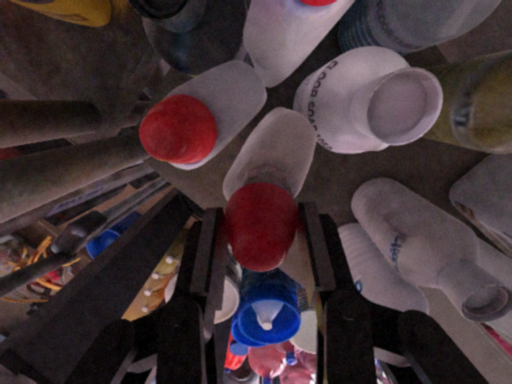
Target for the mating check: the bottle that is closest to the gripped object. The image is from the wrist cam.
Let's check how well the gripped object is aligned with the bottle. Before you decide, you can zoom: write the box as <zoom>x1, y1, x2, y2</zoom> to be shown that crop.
<zoom>180, 140, 320, 280</zoom>
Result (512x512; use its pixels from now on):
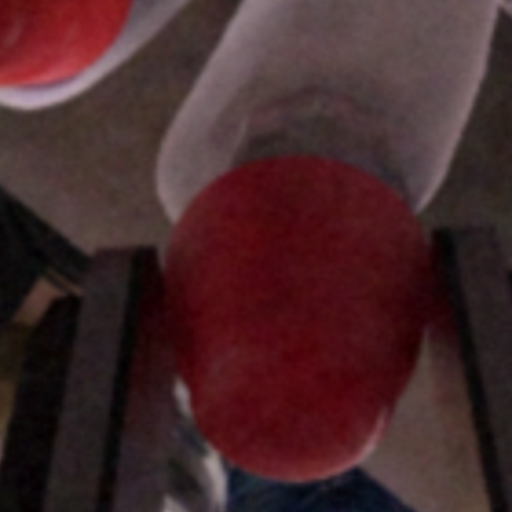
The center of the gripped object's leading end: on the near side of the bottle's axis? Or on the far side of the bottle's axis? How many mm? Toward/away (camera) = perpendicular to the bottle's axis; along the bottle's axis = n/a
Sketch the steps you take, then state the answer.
Leading end at [297, 278], bottle at [313, 200]
Gap along the axis ≈ 14.6 mm
Pushed straight on, it lands at [301, 232]
Its miss has a component of 32.7 px to the far side
Scale that way ≈ 6.28 px/mm
Offset = 32.7 / 6.28 = 5.2 mm
Answer: far side, 5.2 mm
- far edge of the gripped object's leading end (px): [292, 391]
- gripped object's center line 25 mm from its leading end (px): [291, 391]
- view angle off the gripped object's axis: 28°
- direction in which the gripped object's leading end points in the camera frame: [0.05, -0.37, 0.93]
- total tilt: 0°
